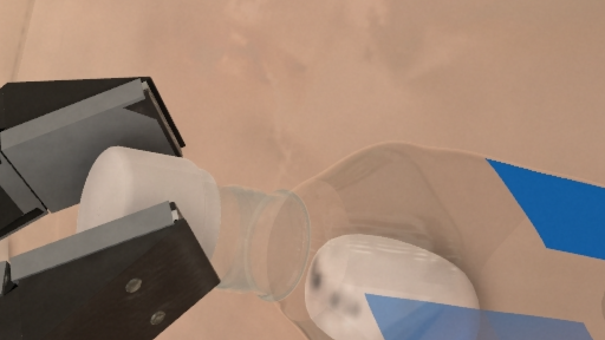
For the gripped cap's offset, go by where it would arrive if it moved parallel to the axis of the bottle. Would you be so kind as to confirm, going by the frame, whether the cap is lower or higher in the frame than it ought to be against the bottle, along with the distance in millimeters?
Higher, 1 mm
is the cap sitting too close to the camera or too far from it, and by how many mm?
too far from the camera, 2 mm
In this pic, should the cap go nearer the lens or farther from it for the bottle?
Nearer
